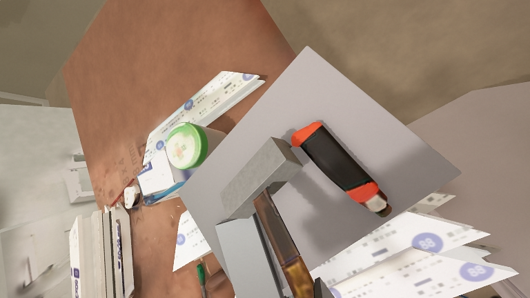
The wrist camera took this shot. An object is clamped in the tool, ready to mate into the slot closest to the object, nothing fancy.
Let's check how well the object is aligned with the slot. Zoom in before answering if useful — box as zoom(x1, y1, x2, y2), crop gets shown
zoom(220, 120, 370, 270)
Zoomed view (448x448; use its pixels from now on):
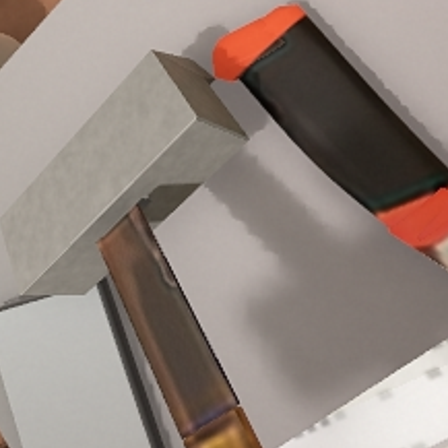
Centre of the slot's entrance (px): x=123, y=222
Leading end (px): x=117, y=223
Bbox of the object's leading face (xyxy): [96, 204, 138, 242]
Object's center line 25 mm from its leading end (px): x=149, y=292
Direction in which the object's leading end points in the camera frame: [-0.42, -0.71, 0.57]
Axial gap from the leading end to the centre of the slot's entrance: 0.7 cm
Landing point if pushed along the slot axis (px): x=109, y=207
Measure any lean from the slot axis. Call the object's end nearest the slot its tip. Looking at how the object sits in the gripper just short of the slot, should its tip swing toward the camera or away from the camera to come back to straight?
Its tip should swing 6° away from the camera.
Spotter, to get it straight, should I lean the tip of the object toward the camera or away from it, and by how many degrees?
Away from the camera, 6°
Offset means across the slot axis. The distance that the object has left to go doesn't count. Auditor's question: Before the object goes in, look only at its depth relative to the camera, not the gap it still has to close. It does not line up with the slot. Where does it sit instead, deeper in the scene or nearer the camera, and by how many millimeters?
Nearer the camera, 14 mm
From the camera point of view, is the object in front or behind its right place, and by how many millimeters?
In front, 14 mm
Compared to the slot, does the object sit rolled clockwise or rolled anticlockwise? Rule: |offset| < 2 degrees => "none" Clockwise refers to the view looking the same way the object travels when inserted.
Anticlockwise
